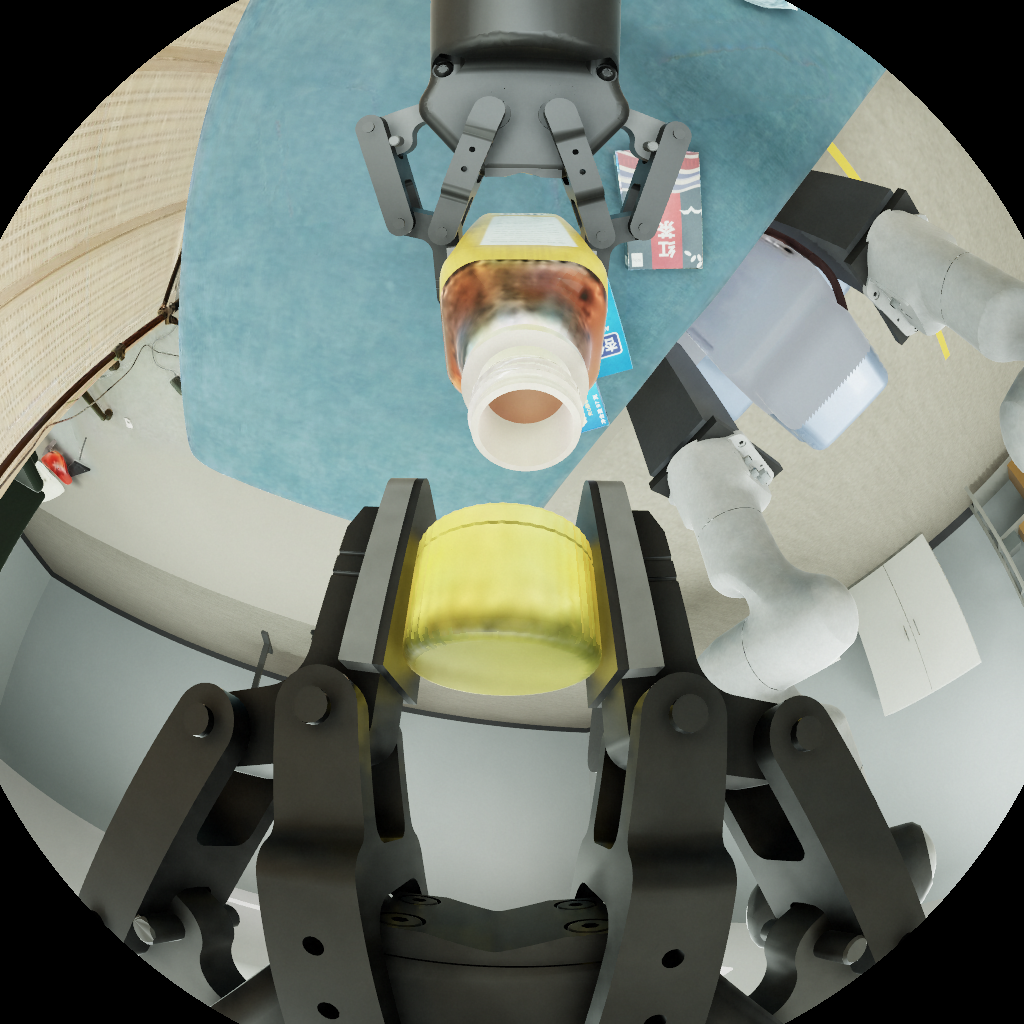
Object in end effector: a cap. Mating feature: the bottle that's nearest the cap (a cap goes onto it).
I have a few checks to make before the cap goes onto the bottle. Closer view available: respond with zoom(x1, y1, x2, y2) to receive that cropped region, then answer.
zoom(260, 280, 770, 790)
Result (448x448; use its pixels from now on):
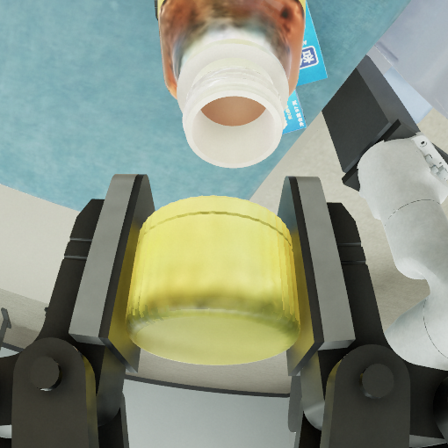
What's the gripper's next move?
Move the cap 4.0 mm right and 5.0 mm toward the camera. Then push it straight on.
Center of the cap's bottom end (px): (214, 244)
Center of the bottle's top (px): (233, 132)
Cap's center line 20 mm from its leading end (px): (212, 338)
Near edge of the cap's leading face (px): (213, 192)
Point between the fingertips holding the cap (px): (215, 223)
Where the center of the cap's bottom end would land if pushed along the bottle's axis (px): (218, 147)
